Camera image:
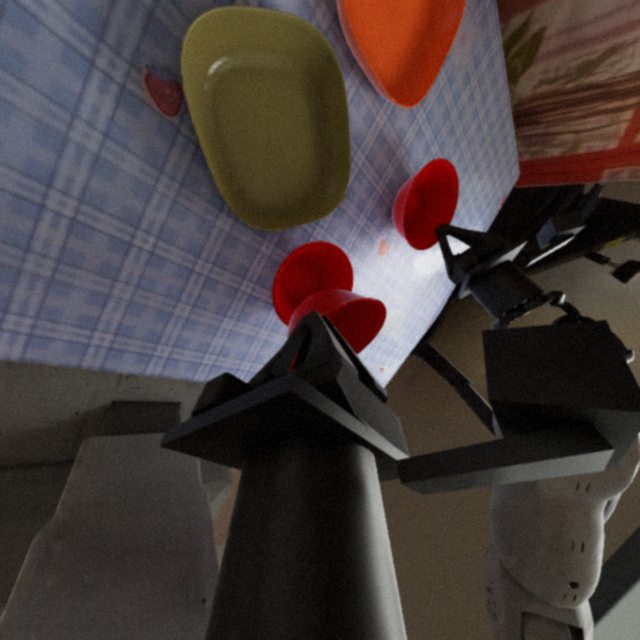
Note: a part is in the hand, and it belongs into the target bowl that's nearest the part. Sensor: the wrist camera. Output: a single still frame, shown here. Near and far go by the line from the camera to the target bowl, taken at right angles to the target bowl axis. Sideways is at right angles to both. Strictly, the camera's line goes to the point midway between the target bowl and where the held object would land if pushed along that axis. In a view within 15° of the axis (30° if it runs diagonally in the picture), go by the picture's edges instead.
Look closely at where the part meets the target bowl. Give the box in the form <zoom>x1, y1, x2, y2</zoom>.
<zoom>220, 210, 390, 380</zoom>
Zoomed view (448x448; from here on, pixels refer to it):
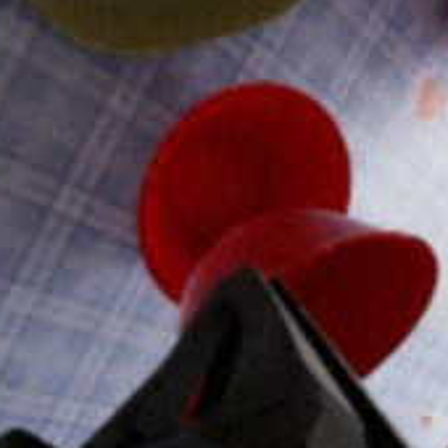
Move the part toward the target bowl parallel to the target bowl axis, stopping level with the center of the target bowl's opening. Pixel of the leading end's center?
[224, 241]
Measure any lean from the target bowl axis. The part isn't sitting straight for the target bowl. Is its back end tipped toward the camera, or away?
Away
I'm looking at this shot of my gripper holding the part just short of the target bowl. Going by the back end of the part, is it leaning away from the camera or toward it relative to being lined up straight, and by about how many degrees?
Away from the camera, 13°
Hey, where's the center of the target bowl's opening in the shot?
[255, 211]
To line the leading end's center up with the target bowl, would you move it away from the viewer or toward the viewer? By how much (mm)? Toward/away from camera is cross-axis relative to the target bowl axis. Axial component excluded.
5 mm away
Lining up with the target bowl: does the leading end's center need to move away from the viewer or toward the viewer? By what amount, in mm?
5 mm away
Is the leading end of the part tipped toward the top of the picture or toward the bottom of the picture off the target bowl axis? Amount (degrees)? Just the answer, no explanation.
16° up
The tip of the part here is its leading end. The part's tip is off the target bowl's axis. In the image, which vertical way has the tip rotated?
Up
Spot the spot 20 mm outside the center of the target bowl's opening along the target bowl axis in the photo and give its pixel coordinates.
[278, 225]
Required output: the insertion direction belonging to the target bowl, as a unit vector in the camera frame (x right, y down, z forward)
[-0.52, -0.41, 0.75]
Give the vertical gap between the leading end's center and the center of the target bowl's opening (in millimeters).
27
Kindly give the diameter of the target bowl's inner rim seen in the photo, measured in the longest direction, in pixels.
243
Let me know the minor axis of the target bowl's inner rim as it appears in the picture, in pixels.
194
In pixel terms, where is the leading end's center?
[254, 263]
